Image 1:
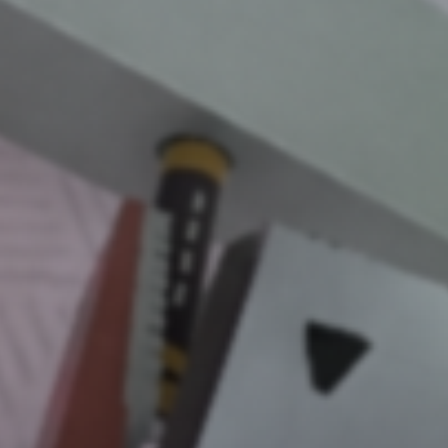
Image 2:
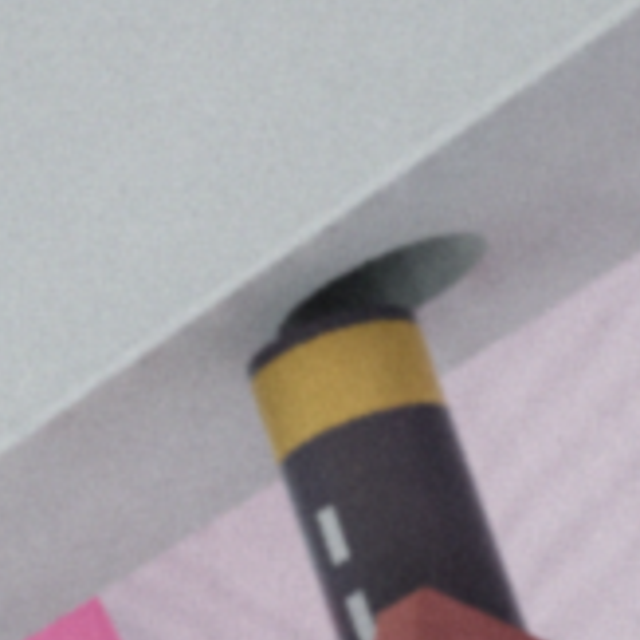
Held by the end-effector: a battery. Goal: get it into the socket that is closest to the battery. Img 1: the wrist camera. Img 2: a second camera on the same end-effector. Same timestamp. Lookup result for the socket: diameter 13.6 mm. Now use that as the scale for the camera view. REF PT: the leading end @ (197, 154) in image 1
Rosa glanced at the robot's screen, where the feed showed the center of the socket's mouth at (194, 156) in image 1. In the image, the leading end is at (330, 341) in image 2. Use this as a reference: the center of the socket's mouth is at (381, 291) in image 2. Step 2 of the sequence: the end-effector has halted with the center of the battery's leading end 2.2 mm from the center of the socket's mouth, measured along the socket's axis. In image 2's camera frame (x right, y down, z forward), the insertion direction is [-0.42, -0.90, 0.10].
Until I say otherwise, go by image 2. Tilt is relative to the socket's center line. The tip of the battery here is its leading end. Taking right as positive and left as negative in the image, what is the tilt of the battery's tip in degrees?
5°

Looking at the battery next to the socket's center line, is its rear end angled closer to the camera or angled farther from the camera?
Closer

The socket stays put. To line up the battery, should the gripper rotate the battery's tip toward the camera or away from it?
Rotate the tip 4° toward the camera.

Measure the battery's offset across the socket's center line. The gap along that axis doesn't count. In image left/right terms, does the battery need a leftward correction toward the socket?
No

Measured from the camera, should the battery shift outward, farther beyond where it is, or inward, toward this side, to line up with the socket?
Outward

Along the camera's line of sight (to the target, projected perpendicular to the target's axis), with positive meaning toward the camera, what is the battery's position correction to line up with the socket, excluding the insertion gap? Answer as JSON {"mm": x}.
{"mm": -3}

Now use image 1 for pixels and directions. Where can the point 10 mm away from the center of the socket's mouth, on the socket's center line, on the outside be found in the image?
(182, 211)

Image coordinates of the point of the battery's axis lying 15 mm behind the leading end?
(180, 235)

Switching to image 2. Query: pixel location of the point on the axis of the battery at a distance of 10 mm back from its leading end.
(386, 502)

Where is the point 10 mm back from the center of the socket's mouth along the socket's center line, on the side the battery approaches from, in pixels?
(453, 443)

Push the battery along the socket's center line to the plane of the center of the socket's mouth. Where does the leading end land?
(314, 307)

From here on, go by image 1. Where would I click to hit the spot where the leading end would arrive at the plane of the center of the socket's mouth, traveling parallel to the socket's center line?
(200, 142)
